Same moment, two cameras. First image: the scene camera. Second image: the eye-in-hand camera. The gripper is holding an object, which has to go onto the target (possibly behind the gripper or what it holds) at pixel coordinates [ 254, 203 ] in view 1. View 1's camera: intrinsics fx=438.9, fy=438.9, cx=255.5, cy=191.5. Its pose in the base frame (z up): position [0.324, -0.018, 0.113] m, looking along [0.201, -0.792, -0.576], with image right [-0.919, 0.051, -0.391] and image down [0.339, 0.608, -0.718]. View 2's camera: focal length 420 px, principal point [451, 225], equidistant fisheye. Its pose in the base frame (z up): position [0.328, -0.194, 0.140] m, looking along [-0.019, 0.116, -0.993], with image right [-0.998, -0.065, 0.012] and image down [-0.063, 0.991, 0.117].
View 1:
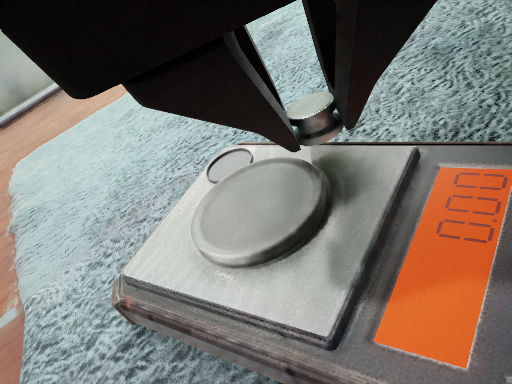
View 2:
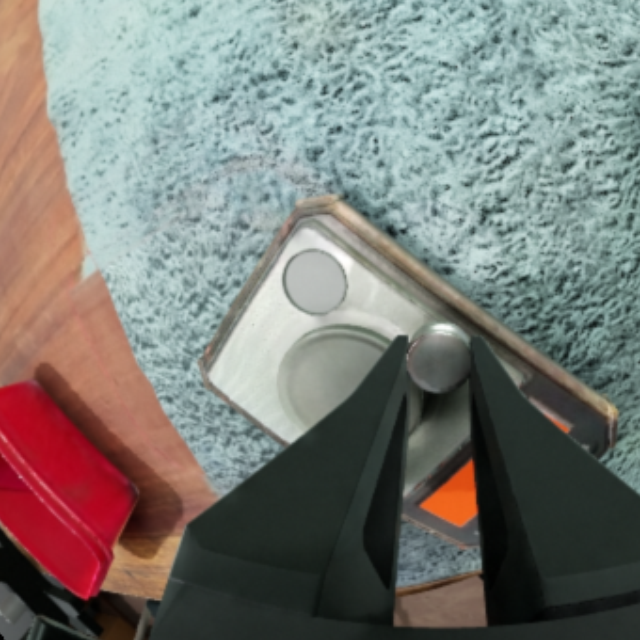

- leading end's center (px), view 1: [320, 132]
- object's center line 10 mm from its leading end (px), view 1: [310, 106]
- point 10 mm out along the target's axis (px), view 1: [241, 180]
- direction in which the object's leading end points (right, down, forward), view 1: [0.40, 0.76, 0.51]
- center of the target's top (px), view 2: [347, 397]
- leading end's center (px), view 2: [439, 349]
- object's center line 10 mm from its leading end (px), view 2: [439, 362]
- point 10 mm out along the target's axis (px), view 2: [339, 414]
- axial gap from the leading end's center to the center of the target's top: 3.6 mm
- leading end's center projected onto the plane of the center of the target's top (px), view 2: [440, 344]
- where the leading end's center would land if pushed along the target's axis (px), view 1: [323, 140]
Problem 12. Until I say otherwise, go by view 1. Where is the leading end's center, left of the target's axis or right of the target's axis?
right
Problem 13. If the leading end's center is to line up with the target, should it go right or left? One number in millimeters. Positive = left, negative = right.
29.4
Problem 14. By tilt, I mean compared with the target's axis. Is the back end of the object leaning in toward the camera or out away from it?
away
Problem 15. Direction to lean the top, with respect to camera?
Toward the camera.
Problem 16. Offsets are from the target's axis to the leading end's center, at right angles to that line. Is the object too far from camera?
Yes
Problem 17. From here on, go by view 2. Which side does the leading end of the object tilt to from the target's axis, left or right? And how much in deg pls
1° right
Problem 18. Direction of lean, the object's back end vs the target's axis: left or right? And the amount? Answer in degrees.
1° left
